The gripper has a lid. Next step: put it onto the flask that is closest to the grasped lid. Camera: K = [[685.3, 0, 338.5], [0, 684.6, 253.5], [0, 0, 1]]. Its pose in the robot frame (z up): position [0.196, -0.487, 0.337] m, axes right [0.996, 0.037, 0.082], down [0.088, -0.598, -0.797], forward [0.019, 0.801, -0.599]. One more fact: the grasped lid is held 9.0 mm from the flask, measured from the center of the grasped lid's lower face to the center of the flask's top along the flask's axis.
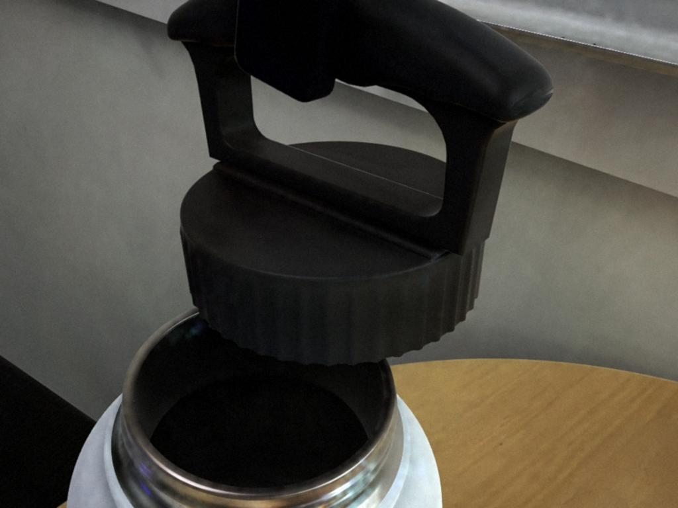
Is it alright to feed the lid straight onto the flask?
Not yet. Swing the lid's top 5 deg to the right and 6 deg nearer to the camera, pivoting on its bottom. Move the lid 15.1 mm to the left and 26.7 mm nearer to the camera. Then slide it straight on.
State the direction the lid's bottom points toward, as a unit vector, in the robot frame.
[0.09, -0.10, -0.99]
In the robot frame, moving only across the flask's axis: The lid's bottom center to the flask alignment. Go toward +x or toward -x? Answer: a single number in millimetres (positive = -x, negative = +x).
14.0
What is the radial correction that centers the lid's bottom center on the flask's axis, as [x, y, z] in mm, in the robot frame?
[-14.0, -27.3, 0.0]
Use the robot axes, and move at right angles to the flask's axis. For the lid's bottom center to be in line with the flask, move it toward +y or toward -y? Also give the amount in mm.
-y, 27.3 mm
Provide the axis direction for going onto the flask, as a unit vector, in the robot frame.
[0.00, 0.00, -1.00]
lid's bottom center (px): x=334, y=273
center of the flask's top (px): x=261, y=379
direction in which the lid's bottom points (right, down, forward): [0.01, 0.86, 0.52]
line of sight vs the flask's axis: 43 deg
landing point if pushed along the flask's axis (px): x=332, y=301
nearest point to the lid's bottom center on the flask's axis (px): x=261, y=349
